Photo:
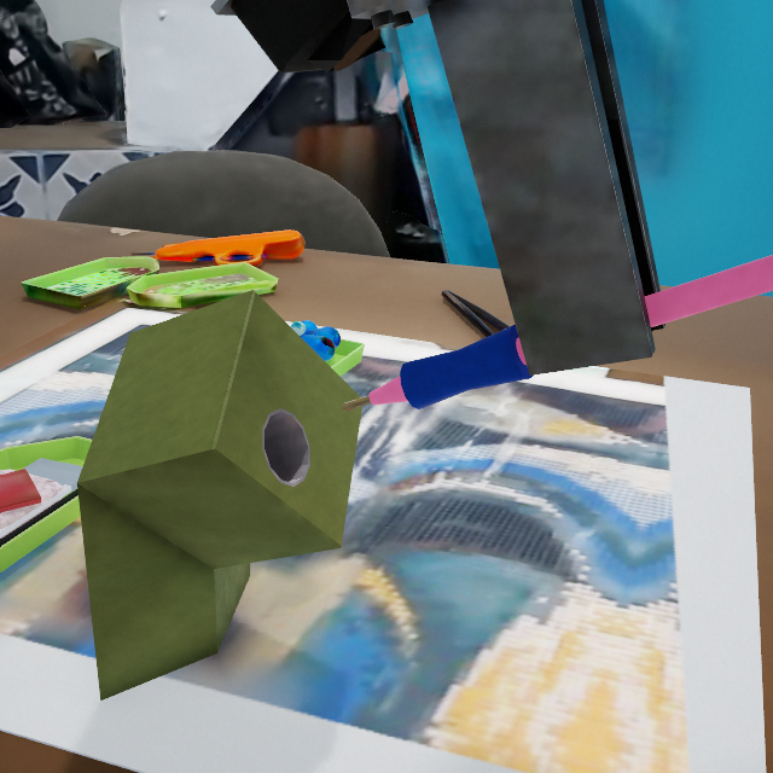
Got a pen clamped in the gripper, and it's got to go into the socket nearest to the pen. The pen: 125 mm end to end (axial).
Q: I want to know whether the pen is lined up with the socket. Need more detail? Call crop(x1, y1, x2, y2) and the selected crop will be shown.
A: crop(240, 260, 570, 590)
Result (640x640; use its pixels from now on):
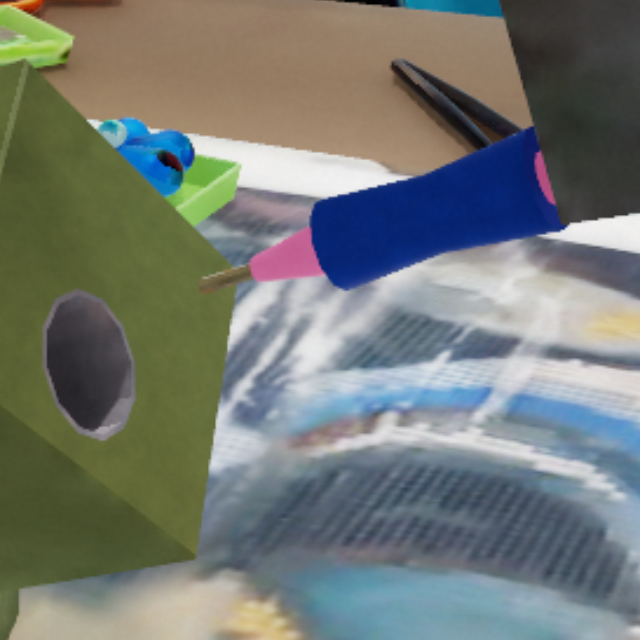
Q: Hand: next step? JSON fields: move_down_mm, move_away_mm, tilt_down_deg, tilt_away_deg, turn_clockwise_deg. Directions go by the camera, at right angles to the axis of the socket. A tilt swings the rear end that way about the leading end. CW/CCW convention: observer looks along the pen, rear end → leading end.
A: {"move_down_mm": 5.9, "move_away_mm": -7.5, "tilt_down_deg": 3, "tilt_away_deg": 1, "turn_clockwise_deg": 0}
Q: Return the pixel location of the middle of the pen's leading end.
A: (202, 286)
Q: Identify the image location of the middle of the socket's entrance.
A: (90, 364)
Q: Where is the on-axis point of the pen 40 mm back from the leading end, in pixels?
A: (498, 193)
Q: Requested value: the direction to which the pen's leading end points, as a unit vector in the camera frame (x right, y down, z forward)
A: [-0.83, 0.27, 0.49]
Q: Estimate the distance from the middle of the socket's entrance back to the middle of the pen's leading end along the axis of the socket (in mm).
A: 13 mm
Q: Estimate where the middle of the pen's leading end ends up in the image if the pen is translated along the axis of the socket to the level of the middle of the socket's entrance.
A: (113, 309)
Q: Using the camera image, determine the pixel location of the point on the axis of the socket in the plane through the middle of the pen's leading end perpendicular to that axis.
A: (181, 342)
